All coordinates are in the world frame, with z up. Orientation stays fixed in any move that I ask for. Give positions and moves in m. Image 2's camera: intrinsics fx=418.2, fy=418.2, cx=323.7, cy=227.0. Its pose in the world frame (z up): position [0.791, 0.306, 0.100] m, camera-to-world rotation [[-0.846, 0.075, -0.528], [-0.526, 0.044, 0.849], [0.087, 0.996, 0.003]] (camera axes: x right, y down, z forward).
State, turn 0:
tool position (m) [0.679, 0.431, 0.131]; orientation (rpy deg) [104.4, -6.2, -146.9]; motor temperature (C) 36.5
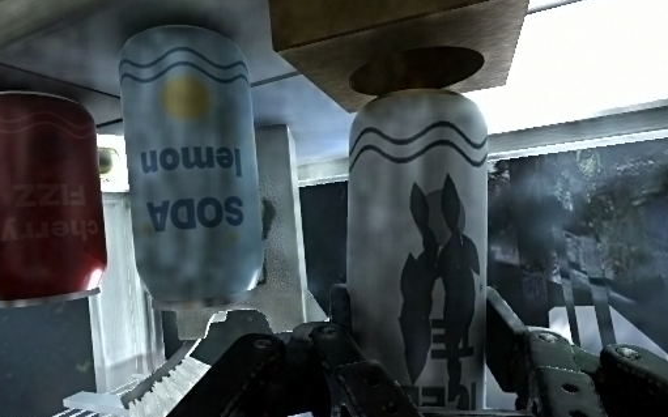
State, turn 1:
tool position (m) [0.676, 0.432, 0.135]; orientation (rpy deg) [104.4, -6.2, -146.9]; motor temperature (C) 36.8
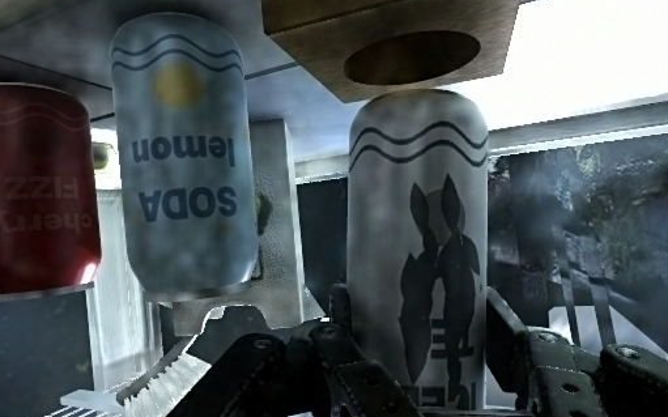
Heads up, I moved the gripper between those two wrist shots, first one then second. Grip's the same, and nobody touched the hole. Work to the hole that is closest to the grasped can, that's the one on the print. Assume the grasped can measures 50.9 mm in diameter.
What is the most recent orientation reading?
[104.4, -6.2, -146.9]
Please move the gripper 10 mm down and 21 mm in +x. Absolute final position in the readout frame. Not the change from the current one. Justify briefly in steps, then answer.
Now at [0.676, 0.432, 0.135]
Move by [0.021, 0.000, -0.010]
x: 0.676 + 0.021 = 0.697
y: 0.432 + 0.000 = 0.432
z: 0.135 - 0.010 = 0.125
Answer: [0.697, 0.432, 0.125]
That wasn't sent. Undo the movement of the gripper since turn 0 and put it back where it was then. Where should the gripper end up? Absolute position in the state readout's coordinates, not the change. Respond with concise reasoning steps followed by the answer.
Now at [0.676, 0.432, 0.135]
Move by [0.003, -0.001, -0.004]
x: 0.676 + 0.003 = 0.679
y: 0.432 - 0.001 = 0.431
z: 0.135 - 0.004 = 0.131
Answer: [0.679, 0.431, 0.131]
